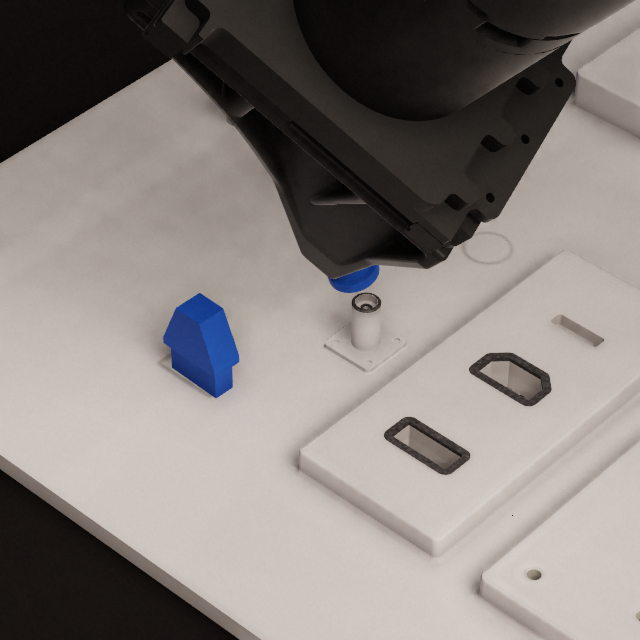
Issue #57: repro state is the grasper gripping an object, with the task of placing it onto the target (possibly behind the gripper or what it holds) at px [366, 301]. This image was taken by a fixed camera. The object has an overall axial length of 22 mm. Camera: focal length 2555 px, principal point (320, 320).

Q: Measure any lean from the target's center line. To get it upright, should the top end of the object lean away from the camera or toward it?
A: away

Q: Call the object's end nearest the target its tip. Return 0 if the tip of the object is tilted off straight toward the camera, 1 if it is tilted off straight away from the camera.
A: 1

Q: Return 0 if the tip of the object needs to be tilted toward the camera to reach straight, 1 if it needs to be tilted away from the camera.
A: 0

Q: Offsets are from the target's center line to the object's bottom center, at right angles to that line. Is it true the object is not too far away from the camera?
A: Yes

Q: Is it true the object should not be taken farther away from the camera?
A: No

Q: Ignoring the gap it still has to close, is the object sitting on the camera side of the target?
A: Yes

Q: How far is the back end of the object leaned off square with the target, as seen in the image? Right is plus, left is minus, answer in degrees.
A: -13°

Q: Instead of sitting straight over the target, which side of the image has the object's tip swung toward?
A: Right

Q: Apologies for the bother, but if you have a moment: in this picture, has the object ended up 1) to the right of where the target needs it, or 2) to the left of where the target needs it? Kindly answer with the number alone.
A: 2
